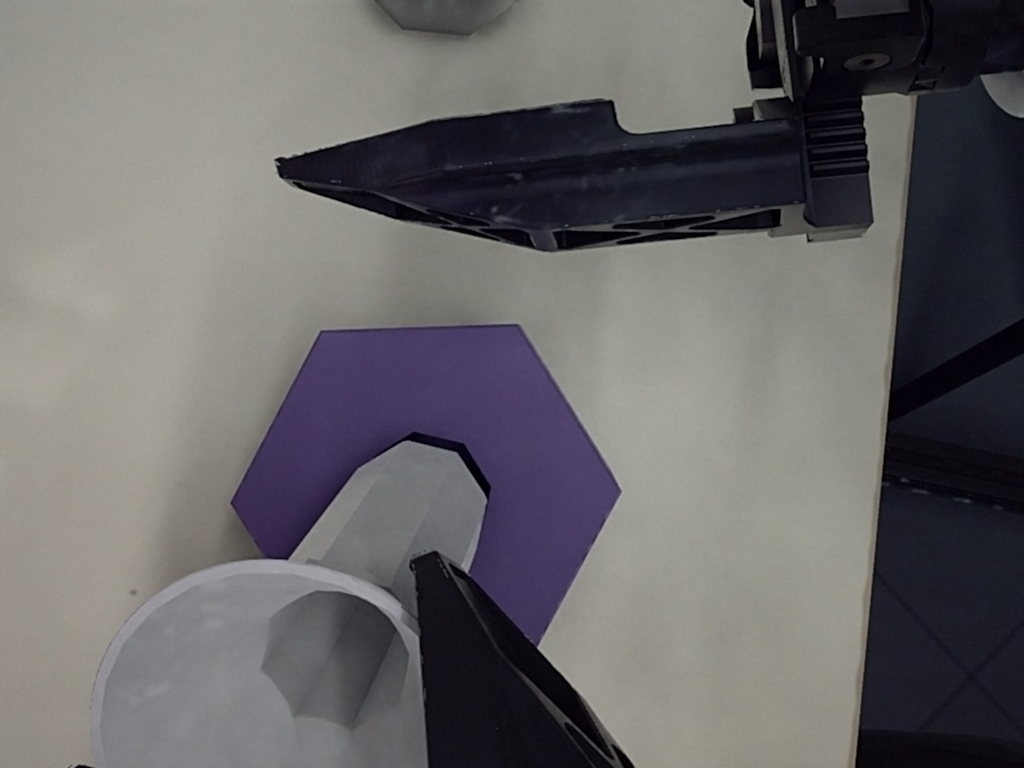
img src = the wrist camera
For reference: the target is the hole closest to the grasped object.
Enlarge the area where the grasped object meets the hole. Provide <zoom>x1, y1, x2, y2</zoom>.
<zoom>150, 350, 550, 750</zoom>
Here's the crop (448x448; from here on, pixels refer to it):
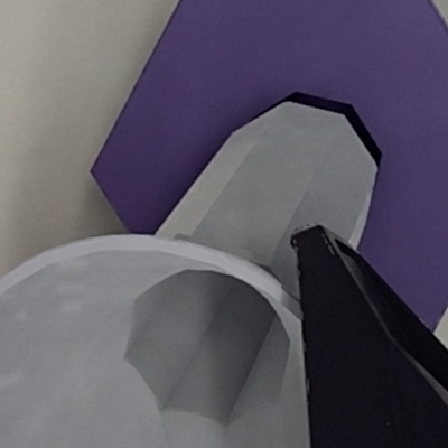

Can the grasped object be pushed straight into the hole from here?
Not yet. Tilt the grasped object's back end 5 degrees to the right and 11 degrees toward the top of the picture, pivoting on its leading end. Shift the grasped object 1.2 mm to the left and 1.9 mm toward the bottom of the picture. Then push it straight in.

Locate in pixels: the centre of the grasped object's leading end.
[304, 169]

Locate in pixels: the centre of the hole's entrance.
[307, 165]

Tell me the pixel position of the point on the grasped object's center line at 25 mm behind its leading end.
[269, 233]

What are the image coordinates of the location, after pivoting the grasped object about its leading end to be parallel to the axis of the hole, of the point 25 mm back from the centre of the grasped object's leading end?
[285, 197]

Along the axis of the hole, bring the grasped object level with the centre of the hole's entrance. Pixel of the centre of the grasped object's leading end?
[314, 154]

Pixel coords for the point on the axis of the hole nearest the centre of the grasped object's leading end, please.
[296, 182]

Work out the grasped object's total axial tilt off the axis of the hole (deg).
13
